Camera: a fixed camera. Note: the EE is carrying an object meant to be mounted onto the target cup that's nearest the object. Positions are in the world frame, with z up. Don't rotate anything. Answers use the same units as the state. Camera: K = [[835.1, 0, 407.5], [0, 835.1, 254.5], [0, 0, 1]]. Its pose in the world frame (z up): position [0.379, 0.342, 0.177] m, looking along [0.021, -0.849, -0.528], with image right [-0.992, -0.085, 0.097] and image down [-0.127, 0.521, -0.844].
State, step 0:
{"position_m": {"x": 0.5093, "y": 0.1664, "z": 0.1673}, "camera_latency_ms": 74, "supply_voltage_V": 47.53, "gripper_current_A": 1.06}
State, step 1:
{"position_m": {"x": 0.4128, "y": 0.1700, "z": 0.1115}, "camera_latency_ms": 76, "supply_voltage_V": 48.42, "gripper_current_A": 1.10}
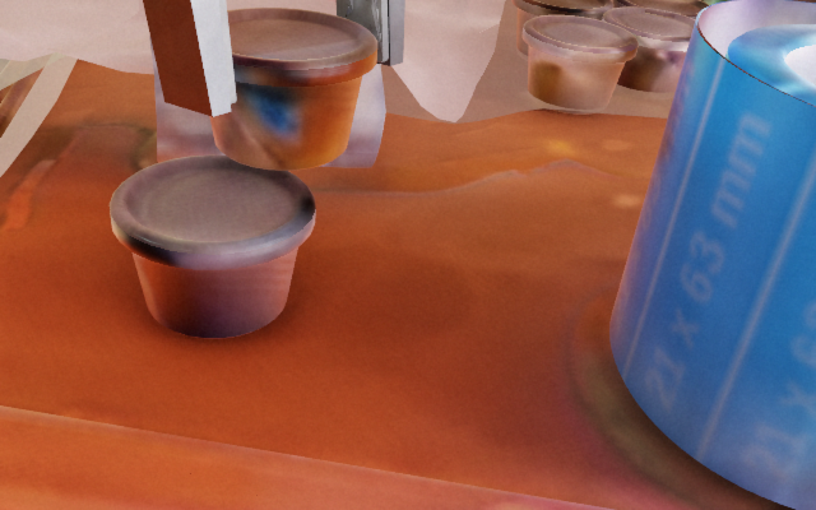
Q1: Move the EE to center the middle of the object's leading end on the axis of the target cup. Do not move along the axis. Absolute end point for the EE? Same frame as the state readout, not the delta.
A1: {"x": 0.4210, "y": 0.1960, "z": 0.1115}
